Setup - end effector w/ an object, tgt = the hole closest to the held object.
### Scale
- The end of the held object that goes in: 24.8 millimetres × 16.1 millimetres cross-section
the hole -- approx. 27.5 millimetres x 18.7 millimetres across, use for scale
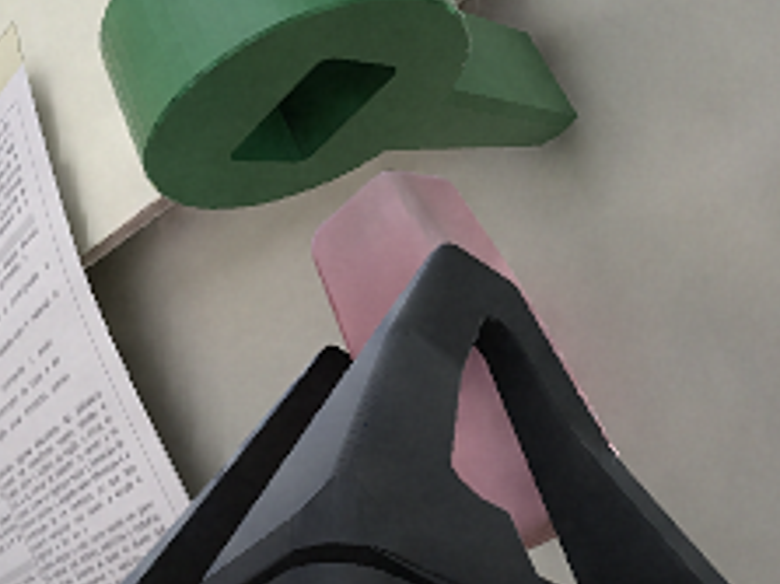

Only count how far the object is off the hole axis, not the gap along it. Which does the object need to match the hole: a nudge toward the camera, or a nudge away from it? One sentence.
It needs a nudge toward the camera.
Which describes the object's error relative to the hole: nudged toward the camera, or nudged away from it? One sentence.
It's nudged away from the camera.
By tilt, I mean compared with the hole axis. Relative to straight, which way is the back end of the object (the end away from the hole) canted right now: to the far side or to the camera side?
Camera side
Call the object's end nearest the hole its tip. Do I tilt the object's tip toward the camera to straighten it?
Yes.
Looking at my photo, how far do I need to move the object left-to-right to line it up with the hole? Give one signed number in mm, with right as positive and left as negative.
-2 mm
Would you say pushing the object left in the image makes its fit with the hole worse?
No
